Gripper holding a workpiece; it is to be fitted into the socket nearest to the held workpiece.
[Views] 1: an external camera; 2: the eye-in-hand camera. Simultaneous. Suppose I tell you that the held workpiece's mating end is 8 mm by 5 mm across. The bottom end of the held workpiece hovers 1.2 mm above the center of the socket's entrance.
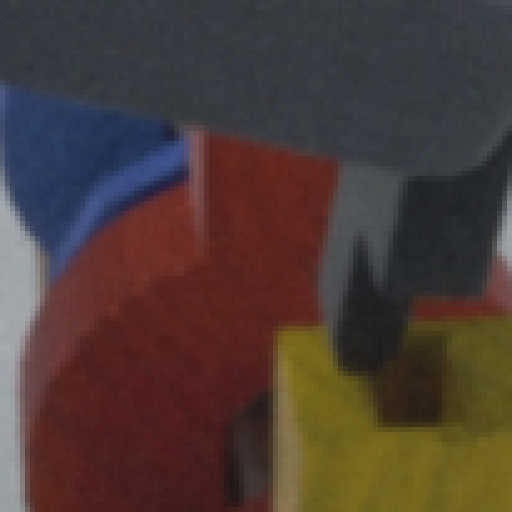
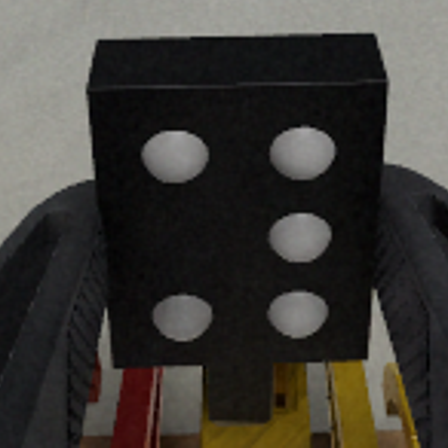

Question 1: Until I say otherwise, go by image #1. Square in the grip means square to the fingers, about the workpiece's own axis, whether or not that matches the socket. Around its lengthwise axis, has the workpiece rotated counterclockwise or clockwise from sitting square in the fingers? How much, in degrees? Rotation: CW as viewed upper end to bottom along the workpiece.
0°

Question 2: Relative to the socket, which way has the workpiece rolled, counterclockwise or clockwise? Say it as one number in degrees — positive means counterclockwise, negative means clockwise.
+1

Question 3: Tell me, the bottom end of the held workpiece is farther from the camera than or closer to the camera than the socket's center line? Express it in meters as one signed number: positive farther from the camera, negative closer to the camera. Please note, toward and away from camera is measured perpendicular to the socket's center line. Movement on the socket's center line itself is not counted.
+0.0011

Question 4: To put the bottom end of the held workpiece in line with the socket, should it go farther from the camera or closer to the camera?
closer

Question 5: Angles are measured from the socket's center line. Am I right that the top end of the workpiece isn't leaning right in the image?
No

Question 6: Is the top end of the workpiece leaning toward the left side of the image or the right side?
Right side
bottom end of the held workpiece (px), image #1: (352, 351)
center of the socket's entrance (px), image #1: (415, 378)
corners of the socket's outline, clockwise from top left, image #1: (355, 339), (452, 333), (477, 418), (376, 424)
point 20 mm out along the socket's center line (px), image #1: (428, 134)
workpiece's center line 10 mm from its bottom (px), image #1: (377, 233)
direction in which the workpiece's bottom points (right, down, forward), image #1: [-0.15, 0.82, 0.55]
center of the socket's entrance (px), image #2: (254, 374)
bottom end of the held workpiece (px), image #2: (240, 411)
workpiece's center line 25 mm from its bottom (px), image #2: (239, 275)
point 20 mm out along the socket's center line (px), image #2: (253, 295)
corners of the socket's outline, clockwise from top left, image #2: (217, 343), (290, 342), (294, 408), (216, 409)
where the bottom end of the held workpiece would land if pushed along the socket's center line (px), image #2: (240, 416)
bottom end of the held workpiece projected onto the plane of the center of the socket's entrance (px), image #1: (351, 366)

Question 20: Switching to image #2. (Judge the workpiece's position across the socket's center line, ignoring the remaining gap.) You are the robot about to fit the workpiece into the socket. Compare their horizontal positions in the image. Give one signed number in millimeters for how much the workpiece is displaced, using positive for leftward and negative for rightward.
+1.9 mm

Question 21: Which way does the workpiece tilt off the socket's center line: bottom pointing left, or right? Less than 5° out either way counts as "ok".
ok
